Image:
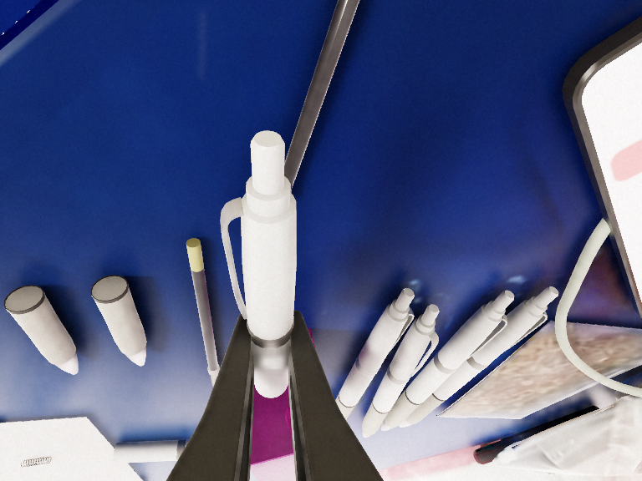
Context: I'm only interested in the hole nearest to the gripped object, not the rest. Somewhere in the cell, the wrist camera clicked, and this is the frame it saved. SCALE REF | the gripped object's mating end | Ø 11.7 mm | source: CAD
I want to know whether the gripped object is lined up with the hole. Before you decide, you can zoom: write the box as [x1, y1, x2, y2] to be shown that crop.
[190, 250, 380, 440]
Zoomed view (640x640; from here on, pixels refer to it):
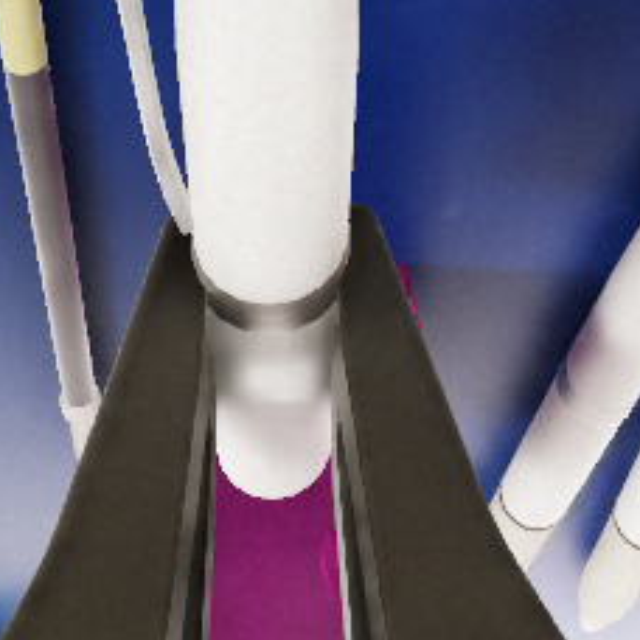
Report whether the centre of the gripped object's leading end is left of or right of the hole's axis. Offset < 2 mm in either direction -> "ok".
left
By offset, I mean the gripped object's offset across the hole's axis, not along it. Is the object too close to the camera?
No.
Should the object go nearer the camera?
Yes
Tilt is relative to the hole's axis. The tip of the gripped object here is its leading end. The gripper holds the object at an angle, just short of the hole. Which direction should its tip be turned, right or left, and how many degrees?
Right, 5 degrees
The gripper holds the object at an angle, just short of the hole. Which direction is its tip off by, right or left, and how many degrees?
Left, 5 degrees
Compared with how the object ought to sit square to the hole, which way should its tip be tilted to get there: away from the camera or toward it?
Toward it
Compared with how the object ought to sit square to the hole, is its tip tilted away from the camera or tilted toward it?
Away from the camera
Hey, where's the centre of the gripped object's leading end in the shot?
(274, 440)
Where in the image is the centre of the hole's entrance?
(378, 553)
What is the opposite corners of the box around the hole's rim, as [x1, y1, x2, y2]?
[321, 496, 435, 614]
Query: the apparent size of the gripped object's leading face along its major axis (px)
118 px
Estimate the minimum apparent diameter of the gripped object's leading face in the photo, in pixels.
110 px
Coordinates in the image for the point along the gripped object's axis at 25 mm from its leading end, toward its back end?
(271, 330)
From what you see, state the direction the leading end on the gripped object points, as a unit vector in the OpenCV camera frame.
[-0.08, 0.65, 0.76]
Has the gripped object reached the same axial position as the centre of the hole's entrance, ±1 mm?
no
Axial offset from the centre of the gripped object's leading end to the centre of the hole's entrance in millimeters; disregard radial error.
26.9 mm
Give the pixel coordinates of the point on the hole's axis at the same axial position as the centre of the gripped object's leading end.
(359, 449)
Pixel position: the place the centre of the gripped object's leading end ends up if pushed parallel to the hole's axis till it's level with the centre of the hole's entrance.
(304, 545)
